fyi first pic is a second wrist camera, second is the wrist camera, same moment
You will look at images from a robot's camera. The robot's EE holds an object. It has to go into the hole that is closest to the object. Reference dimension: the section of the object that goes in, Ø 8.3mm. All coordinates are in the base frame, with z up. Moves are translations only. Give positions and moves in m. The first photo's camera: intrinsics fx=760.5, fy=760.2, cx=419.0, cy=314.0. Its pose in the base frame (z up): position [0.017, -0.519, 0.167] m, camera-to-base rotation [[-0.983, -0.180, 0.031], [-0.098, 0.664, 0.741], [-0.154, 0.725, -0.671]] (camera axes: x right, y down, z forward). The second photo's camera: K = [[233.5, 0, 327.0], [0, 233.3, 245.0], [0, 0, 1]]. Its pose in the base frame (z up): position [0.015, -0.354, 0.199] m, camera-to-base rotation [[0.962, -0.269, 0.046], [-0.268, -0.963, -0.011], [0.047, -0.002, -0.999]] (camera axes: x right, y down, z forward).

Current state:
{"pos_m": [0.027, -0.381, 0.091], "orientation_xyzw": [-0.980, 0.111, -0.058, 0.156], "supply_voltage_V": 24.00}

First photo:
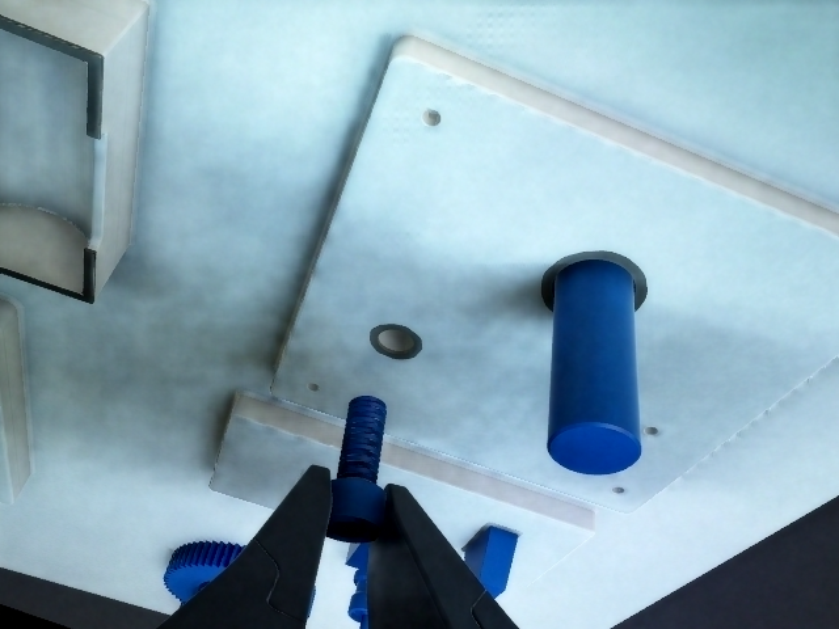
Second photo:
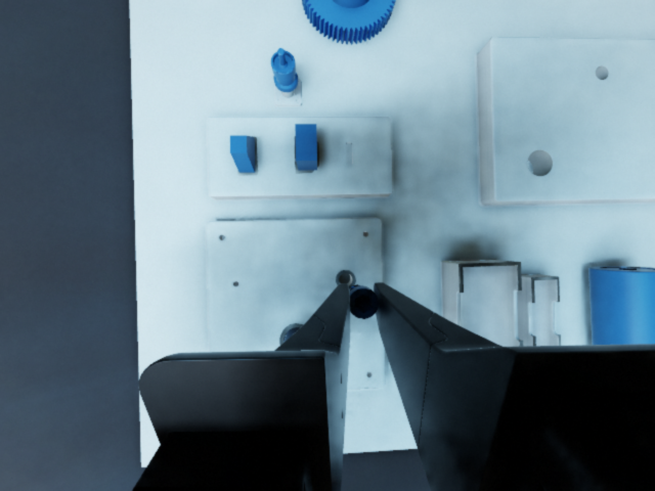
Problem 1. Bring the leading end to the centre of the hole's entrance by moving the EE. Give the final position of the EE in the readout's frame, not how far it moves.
[0.025, -0.377, 0.068]

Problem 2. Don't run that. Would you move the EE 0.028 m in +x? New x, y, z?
[0.055, -0.381, 0.091]
